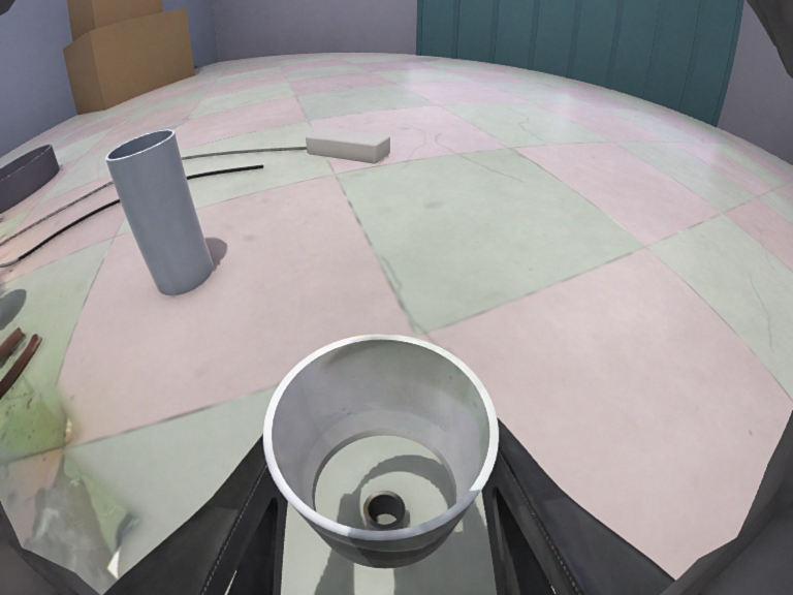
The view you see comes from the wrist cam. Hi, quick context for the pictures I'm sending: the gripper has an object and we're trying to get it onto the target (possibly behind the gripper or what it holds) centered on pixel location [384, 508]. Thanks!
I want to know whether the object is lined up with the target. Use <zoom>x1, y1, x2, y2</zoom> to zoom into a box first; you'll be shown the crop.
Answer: <zoom>250, 340, 500, 590</zoom>
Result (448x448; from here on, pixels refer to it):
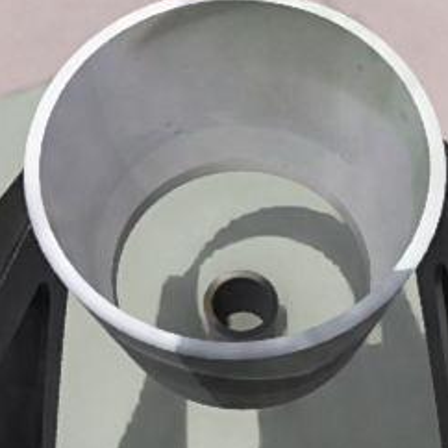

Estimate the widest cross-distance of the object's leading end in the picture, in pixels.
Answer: 269 px

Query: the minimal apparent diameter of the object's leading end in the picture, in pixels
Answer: 245 px

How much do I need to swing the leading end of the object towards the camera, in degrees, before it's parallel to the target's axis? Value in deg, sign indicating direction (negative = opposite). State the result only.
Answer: 1

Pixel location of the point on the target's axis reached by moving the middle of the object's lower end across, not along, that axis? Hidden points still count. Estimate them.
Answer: (238, 265)

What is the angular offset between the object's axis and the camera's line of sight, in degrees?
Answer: 17 degrees

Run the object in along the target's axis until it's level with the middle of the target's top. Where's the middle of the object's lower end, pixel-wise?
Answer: (243, 315)

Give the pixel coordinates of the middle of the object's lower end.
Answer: (241, 280)

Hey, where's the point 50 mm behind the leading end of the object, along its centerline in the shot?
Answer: (235, 175)

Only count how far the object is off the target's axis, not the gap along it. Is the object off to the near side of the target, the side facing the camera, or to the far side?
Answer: near

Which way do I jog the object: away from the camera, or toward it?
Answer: away

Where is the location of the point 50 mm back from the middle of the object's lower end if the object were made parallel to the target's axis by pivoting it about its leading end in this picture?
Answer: (235, 171)

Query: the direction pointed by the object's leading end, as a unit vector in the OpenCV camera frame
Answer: [-0.01, 0.73, 0.68]
